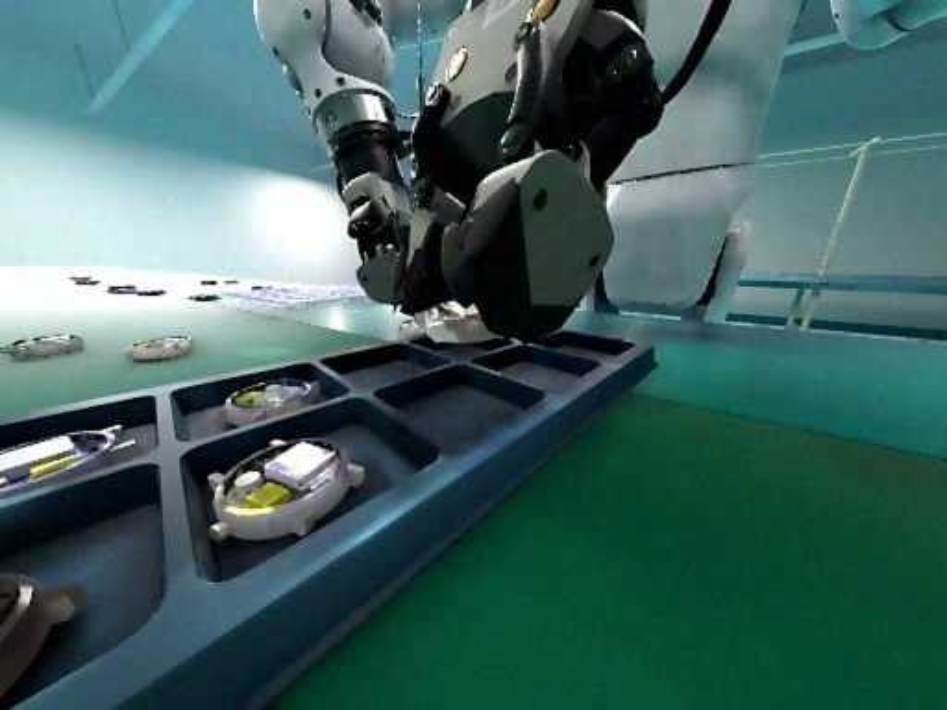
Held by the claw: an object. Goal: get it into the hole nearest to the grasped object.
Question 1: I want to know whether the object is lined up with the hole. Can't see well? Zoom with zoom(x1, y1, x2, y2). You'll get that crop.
zoom(280, 180, 680, 580)
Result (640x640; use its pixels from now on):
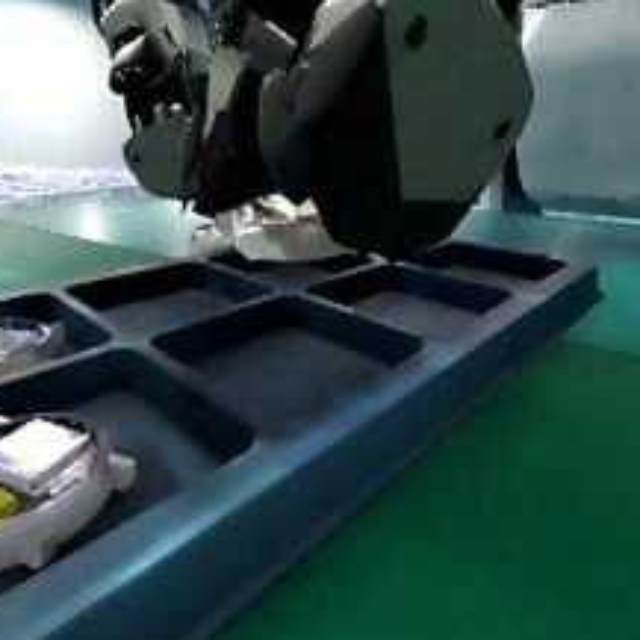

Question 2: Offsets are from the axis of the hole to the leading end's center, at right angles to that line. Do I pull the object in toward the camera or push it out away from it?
Push it out away from the camera, 9.5 mm.

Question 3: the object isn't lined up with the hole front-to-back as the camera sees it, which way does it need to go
back, away from the camera

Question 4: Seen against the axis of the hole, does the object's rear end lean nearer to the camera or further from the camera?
nearer

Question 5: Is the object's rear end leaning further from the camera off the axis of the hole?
no
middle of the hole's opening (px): [288, 341]
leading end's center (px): [307, 239]
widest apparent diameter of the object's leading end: 137 px
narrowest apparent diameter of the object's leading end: 43 px
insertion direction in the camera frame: [-0.01, 0.95, 0.30]
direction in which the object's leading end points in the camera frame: [0.10, 0.92, 0.39]
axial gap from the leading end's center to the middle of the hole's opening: 33.8 mm
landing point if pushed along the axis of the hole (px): [306, 355]
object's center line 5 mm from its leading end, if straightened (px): [307, 220]
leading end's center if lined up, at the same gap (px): [288, 231]
